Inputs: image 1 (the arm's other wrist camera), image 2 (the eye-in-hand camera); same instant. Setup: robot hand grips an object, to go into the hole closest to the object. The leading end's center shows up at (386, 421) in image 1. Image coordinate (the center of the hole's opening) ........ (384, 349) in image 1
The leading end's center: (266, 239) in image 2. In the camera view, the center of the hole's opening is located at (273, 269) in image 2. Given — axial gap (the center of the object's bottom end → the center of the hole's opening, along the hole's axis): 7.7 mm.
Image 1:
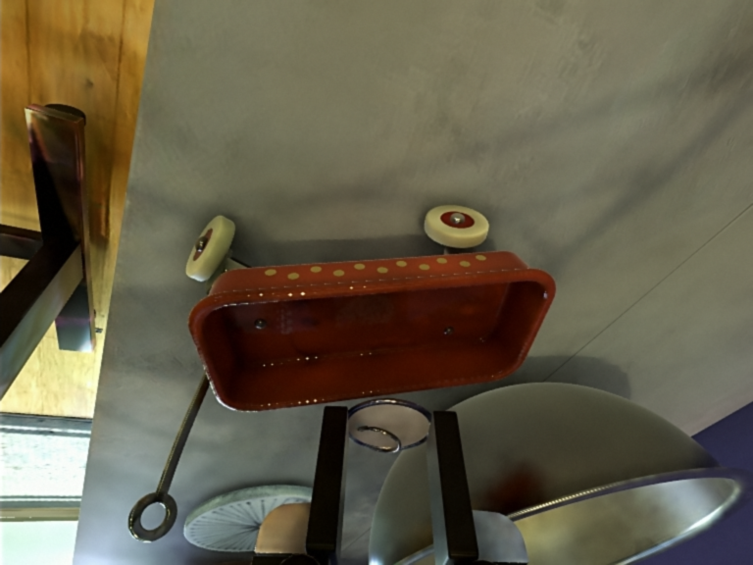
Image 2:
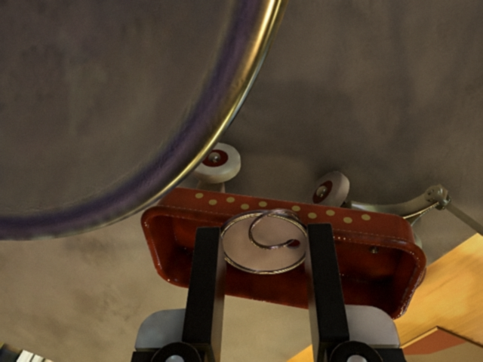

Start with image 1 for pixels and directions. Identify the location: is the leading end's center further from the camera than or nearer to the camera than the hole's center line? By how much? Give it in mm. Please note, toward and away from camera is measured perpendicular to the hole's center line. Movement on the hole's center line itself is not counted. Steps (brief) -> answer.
Image 1: leading end at (386, 421), hole at (384, 349)
Image 2: leading end at (266, 239), hole at (273, 269)
Let g be the gap along the axis, d the offset away from image 1's camera, and s the offset to the right in image 1
s ≈ -4.3 mm
In image 1 it looks 22.8 mm out along the axis: 0.78 g + 0.62 d + 0.02 s = 22.8
In image 2 it looks -8.9 mm out along the axis: 0.82 g - 0.54 d + 0.17 s = -8.9
Solving: g = 7.8 mm, d = 27.0 mm
So: Further, 27.0 mm
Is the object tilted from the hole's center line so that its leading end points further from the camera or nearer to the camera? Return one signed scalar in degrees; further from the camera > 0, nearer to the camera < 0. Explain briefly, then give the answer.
If it were straight, the object would be seen about 62° from end-on
It's seen about 61° from end-on
Its tail end leans 62 - 61 = 1° nearer to the camera, so its leading end points further from the camera
So: 1
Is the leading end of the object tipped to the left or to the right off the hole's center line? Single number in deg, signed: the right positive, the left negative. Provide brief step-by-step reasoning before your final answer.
Leading end at (386, 421)
10 mm back along its center line: (386, 452)
If it were straight, that would be at (392, 451)
The difference has a component of 6.1 px to the left
At about 3.27 px/mm, that's 6.1 / 3.27 = 1.9 mm
Its tail end leans asin(1.9 / 10) = 11° that way, so its leading end points to the right
So: 11
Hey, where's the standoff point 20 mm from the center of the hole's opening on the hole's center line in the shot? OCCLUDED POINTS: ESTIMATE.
(399, 409)
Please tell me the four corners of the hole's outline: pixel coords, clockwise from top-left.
(192, 309), (556, 279), (512, 375), (230, 411)
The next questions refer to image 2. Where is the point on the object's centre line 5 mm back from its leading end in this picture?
(267, 251)
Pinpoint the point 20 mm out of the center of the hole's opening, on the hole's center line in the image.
(263, 317)
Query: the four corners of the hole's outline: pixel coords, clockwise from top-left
(142, 213), (422, 252), (394, 322), (163, 282)
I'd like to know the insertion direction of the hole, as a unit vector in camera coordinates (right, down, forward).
[0.22, -0.67, 0.71]
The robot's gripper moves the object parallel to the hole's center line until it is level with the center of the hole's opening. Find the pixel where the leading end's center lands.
(270, 221)
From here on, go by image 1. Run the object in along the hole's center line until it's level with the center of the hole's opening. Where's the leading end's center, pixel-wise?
(381, 400)
